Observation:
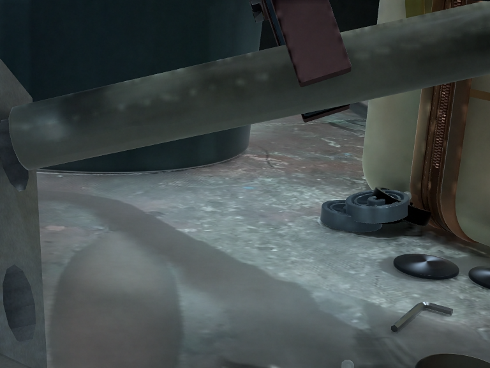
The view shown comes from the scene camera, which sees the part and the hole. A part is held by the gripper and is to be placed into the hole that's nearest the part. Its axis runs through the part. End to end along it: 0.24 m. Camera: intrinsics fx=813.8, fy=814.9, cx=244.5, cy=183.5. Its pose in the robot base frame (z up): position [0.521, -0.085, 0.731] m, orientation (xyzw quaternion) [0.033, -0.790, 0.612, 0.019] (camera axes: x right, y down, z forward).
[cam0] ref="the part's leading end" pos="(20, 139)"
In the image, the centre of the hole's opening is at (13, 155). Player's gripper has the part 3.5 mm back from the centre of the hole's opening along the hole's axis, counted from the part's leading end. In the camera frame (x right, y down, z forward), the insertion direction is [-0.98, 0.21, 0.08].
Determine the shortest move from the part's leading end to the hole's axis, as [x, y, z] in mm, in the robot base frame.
[-1.6, 3.3, -5.3]
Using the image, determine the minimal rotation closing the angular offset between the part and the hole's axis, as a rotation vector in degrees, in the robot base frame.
[0, 0, 0]
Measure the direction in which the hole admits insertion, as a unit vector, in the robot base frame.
[0.96, 0.00, -0.29]
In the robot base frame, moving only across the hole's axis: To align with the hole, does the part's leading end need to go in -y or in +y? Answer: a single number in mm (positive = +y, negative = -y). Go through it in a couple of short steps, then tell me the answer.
Move down in the image ≈ 6.0 mm, along [-0.29, 0.13, -0.95]
Move away from the camera ≈ -2.5 mm, along [-0.04, -0.99, -0.13]
y: 6.0 × 0.13 + -2.5 × -0.99 = 3.3 mm
Answer: +3.3
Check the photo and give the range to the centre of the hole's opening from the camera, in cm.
35.4 cm
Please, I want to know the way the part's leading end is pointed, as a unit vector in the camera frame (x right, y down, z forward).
[-0.98, 0.21, 0.08]
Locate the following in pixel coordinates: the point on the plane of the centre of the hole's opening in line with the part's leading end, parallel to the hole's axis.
(12, 140)
